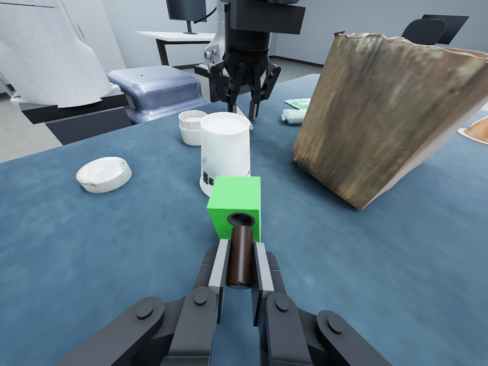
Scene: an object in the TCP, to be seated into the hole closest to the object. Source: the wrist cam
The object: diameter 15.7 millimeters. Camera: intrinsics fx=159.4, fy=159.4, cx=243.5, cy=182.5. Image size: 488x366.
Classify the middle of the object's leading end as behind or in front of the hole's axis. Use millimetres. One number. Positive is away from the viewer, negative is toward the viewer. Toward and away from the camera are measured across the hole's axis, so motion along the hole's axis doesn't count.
+1.8
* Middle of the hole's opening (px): (241, 220)
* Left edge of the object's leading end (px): (231, 229)
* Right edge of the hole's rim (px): (252, 221)
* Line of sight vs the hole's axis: 58°
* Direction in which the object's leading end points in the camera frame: [0.06, -0.72, 0.69]
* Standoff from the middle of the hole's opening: 6.9 mm
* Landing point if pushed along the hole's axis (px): (243, 222)
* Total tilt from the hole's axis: 3°
